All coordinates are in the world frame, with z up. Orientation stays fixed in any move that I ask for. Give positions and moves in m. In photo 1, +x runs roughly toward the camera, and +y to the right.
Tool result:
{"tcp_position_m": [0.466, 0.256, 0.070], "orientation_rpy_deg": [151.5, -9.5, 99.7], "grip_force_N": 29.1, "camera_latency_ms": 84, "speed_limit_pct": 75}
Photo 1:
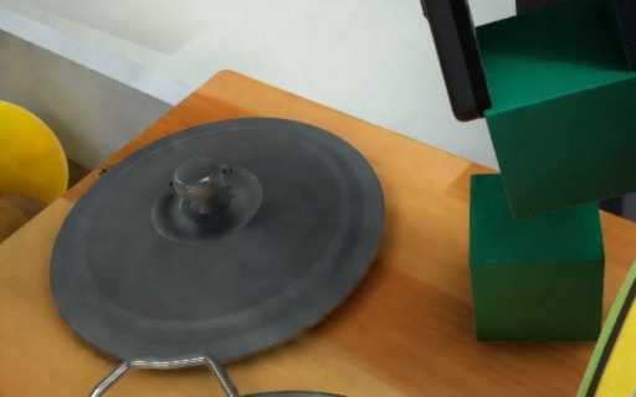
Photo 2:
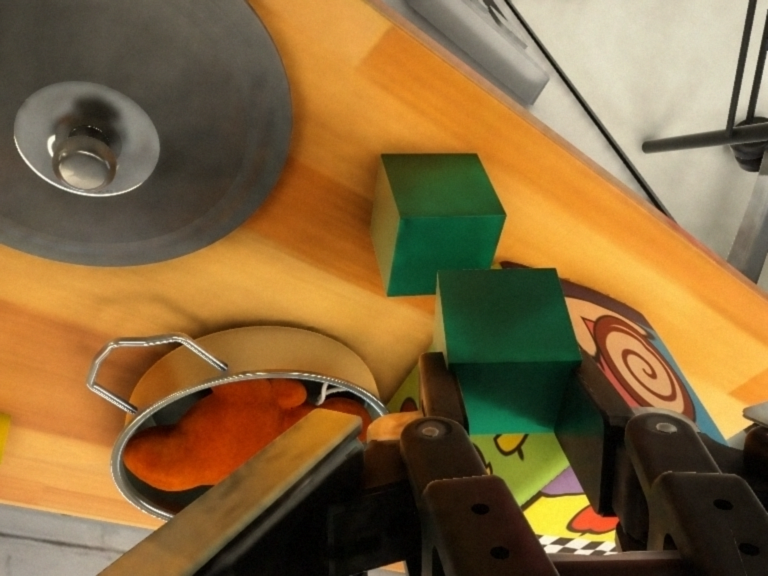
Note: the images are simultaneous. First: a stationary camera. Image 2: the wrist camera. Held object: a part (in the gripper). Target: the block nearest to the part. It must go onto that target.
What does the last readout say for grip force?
29.1 N
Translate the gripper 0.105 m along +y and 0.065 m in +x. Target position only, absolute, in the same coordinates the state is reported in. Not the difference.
[0.531, 0.361, 0.070]
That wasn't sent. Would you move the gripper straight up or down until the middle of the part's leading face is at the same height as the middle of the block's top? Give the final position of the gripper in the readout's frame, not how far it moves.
[0.466, 0.256, 0.052]
